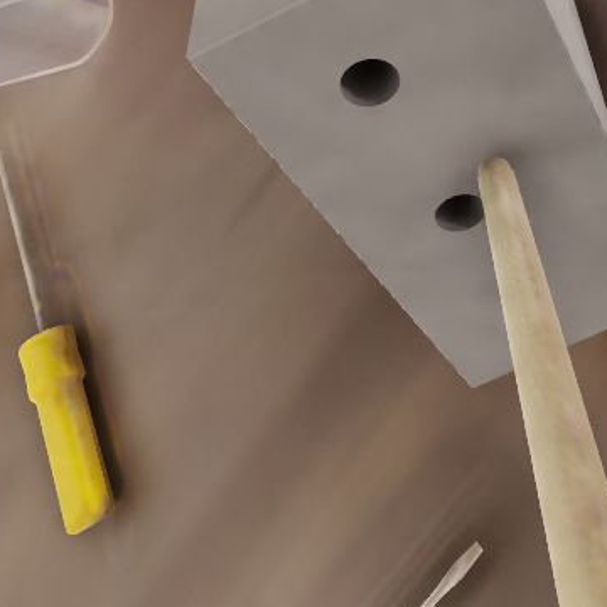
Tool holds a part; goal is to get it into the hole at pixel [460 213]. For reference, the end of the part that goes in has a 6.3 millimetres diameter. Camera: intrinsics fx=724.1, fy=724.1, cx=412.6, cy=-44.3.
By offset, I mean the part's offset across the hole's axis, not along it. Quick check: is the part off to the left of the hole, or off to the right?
It's off to the right.
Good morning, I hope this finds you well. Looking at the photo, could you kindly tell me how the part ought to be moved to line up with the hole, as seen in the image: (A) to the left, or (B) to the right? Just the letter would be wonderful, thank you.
A
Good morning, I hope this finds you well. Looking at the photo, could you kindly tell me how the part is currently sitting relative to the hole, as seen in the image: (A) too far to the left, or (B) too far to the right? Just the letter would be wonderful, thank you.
B
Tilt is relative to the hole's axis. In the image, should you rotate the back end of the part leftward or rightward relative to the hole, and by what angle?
Rightward, 4°
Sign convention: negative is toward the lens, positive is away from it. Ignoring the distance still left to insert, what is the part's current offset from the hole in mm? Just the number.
-9
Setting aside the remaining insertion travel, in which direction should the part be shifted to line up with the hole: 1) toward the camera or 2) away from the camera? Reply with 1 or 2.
2
